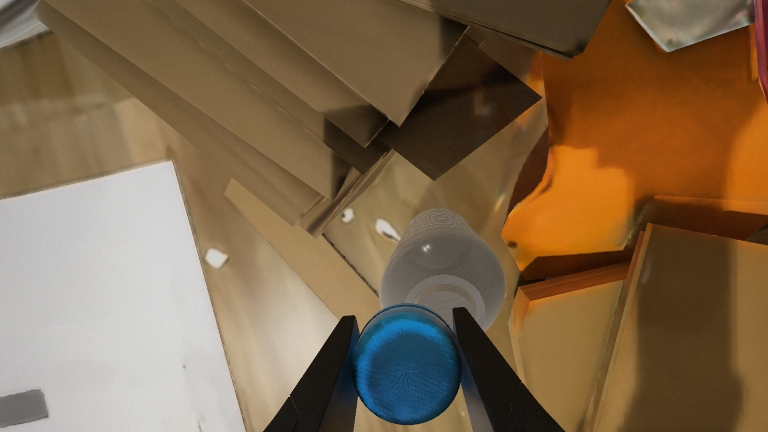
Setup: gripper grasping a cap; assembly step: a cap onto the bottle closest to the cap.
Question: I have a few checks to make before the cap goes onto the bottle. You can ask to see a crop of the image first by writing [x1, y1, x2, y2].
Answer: [260, 192, 500, 432]
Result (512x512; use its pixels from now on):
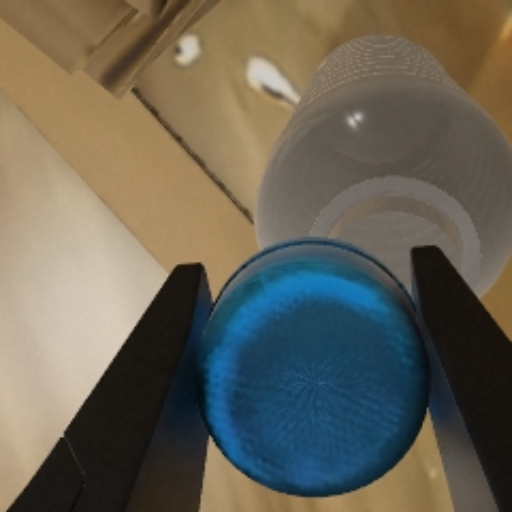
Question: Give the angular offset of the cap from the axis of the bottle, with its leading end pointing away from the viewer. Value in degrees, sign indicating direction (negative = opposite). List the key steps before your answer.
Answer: If it were straight, the cap would be seen about 25° from end-on
It's seen about 16° from end-on
Its tail end leans 25 - 16 = 9° toward the viewer, so its leading end points away from the viewer
Answer: +9
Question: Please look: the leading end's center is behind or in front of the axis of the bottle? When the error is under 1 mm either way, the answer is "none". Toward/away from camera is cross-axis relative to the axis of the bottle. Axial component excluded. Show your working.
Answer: Leading end at (314, 346), bottle at (393, 280)
Gap along the axis ≈ 32.6 mm
Pushed straight on, it lands at (316, 265)
Its miss has a component of 20.3 px toward the viewer
Scale that way ≈ 5.28 px/mm
Offset = 20.3 / 5.28 = 3.8 mm
Answer: in front
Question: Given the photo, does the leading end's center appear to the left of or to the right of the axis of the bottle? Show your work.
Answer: Leading end at (314, 346), bottle at (393, 280)
Gap along the axis ≈ 32.6 mm
Pushed straight on, it lands at (316, 265)
Its miss has a component of 75.1 px to the left
Scale that way ≈ 5.52 px/mm
Offset = 75.1 / 5.52 = 13.6 mm
Answer: left
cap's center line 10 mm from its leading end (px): (313, 367)
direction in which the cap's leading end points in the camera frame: [0.07, 0.03, 1.00]
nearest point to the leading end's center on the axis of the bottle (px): (409, 365)
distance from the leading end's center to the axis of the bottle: 14.1 mm
